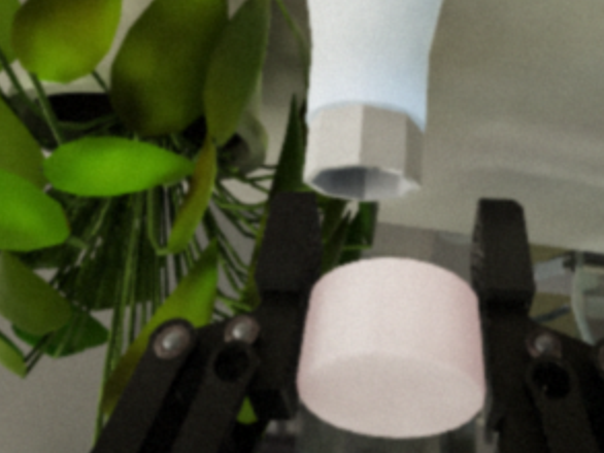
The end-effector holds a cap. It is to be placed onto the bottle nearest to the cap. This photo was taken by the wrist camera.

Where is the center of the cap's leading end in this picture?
[393, 308]
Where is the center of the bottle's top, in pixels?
[362, 184]
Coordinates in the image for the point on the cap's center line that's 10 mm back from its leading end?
[391, 363]
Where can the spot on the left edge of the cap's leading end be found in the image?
[309, 303]
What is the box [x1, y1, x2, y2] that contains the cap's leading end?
[309, 257, 479, 351]
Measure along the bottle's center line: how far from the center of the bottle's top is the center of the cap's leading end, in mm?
25.6 mm
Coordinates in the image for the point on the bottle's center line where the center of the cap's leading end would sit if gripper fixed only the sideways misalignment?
[353, 313]
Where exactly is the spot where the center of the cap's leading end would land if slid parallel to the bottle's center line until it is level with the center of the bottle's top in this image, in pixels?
[399, 171]
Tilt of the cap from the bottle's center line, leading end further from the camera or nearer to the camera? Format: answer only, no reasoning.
Further
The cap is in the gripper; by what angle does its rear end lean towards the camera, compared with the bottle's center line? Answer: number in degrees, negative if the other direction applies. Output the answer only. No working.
24
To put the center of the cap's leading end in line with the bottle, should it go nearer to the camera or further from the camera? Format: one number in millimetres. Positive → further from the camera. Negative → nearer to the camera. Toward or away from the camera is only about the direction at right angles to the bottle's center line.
9.1
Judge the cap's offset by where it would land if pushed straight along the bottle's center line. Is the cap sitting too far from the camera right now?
No
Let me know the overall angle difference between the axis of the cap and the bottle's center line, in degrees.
24
